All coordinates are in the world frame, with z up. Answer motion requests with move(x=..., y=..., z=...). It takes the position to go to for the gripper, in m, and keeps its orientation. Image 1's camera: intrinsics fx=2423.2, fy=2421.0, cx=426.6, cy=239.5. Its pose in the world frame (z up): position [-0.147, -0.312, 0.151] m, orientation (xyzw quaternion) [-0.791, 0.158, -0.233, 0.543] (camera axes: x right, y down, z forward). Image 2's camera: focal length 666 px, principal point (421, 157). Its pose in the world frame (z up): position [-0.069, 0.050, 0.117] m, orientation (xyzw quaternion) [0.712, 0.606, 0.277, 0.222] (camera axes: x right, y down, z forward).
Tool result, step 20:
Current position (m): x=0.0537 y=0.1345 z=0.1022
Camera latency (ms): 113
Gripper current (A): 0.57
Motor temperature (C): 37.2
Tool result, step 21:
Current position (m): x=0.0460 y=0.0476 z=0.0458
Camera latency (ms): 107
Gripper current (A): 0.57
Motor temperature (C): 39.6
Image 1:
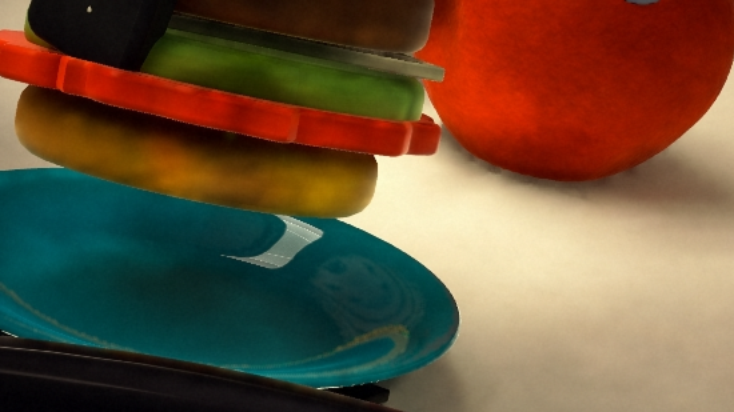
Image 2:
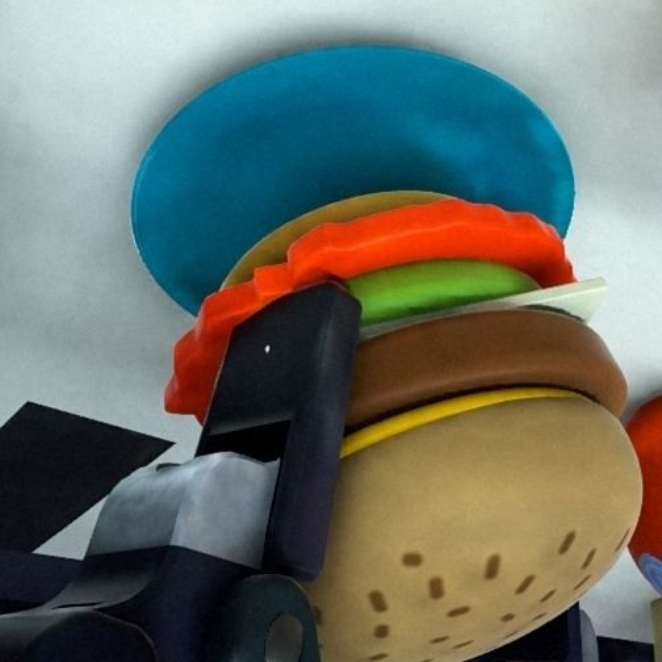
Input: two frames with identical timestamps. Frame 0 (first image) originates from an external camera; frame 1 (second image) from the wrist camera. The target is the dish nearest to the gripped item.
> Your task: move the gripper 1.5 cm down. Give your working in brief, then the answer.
Now at x=0.0460 y=0.0476 z=0.0458
Move by x=0.0000 y=0.0000 z=-0.0150
x: 0.0460 + 0.0000 = 0.0460
y: 0.0476 + 0.0000 = 0.0476
z: 0.0458 - 0.0150 = 0.0308
So: move(x=0.0460, y=0.0476, z=0.0308)
